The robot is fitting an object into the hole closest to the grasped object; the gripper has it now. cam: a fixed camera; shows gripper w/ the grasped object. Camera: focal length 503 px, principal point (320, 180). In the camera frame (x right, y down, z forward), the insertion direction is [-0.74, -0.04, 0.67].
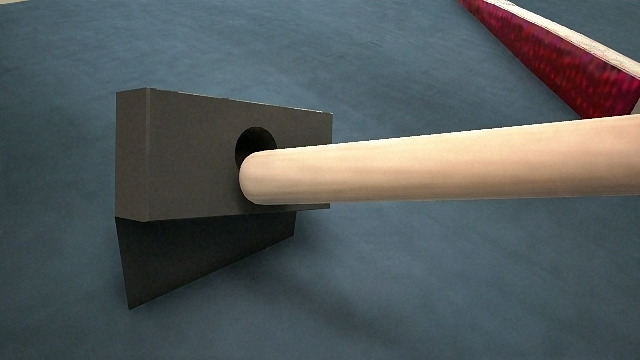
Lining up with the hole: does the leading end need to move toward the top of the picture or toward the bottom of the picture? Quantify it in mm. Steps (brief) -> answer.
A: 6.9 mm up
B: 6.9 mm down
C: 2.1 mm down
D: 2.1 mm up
Leading end at (253, 178), hole at (257, 154)
Gap along the axis ≈ 2.5 mm
Pushed straight in, it lands at (247, 178)
Its miss has a component of 24.3 px toward the bottom of the picture
Scale that way ≈ 3.52 px/mm
Offset = 24.3 / 3.52 = 6.9 mm
=> A
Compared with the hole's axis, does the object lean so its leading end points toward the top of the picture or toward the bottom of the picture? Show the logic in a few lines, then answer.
Leading end at (253, 178)
50 mm back along its center line: (423, 167)
If it were straight, that would be at (406, 188)
The difference has a component of 20.6 px toward the top of the picture
At about 4.59 px/mm, that's 20.6 / 4.59 = 4.5 mm
Its back end leans asin(4.5 / 50) = 5° that way, so its leading end points toward the bottom of the picture
=> down
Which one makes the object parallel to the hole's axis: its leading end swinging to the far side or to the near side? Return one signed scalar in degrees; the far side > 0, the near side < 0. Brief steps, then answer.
Leading end at (253, 178)
50 mm back along its center line: (423, 167)
If it were straight, that would be at (406, 188)
The difference has a component of 20.1 px to the far side
At about 2.46 px/mm, that's 20.1 / 2.46 = 8.2 mm
Its back end leans asin(8.2 / 50) = 9° that way, so its leading end points to the near side
=> 9
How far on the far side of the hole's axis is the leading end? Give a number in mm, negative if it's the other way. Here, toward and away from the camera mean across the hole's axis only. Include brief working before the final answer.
Leading end at (253, 178), hole at (257, 154)
Gap along the axis ≈ 2.5 mm
Pushed straight in, it lands at (247, 178)
Its miss has a component of 8.6 px to the near side
Scale that way ≈ 2.73 px/mm
Offset = 8.6 / 2.73 = 3.2 mm
=> -3.2
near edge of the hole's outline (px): (234, 152)
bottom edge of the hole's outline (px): (256, 182)
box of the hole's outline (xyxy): [234, 126, 277, 181]
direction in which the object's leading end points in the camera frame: [-0.84, 0.05, 0.54]
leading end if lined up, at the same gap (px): (262, 154)
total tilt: 11°
